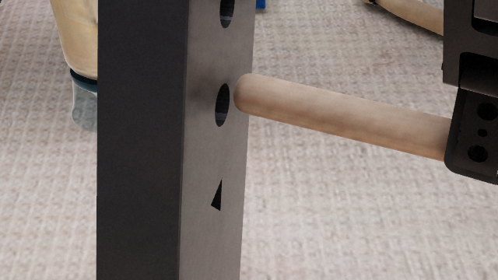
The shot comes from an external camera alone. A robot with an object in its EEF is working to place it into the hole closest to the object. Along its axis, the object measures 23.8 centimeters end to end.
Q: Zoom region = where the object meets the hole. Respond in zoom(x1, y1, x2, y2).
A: zoom(180, 0, 410, 230)
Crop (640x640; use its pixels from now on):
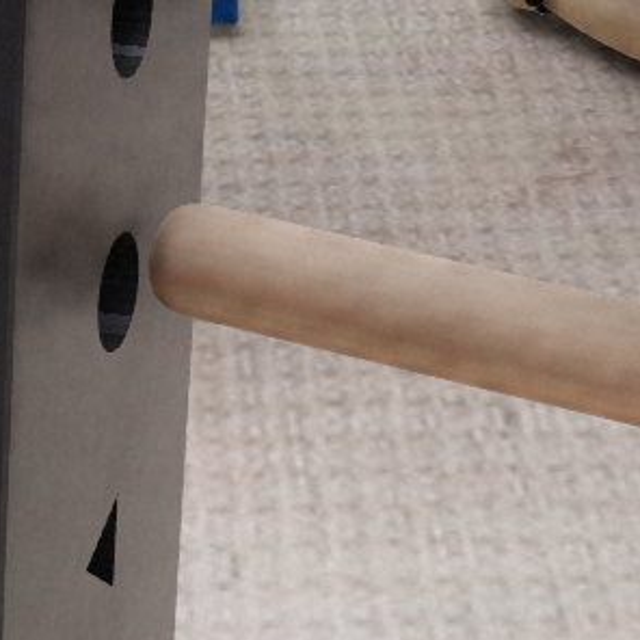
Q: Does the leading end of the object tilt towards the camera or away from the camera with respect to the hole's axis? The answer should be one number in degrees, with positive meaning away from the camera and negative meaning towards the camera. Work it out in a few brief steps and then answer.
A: If it were straight, the object would be seen about 73° from end-on
It's seen about 68° from end-on
Its tail end leans 73 - 68 = 5° towards the camera, so its leading end points away from the camera
Answer: +5
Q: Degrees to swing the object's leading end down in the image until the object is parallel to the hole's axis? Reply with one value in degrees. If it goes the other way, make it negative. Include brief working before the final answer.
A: Leading end at (160, 251)
50 mm back along its center line: (521, 335)
If it were straight, that would be at (533, 303)
The difference has a component of 33.7 px down in the image
At about 7.91 px/mm, that's 33.7 / 7.91 = 4.3 mm
Its tail end leans asin(4.3 / 50) = 5° that way, so its leading end points up in the image
Answer: +5
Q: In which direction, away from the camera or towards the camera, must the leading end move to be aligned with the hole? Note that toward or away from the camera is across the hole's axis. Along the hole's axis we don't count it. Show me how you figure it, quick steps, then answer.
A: Leading end at (160, 251), hole at (118, 292)
Gap along the axis ≈ 3.1 mm
Pushed straight in, it lands at (138, 248)
Its miss has a component of 14.0 px away from the camera
Scale that way ≈ 2.27 px/mm
Offset = 14.0 / 2.27 = 6.2 mm
Answer: Towards
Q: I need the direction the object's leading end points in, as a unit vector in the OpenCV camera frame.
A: [-0.91, -0.23, 0.35]
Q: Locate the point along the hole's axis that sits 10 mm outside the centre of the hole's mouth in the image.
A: (191, 302)
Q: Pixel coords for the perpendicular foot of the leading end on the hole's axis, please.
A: (141, 295)
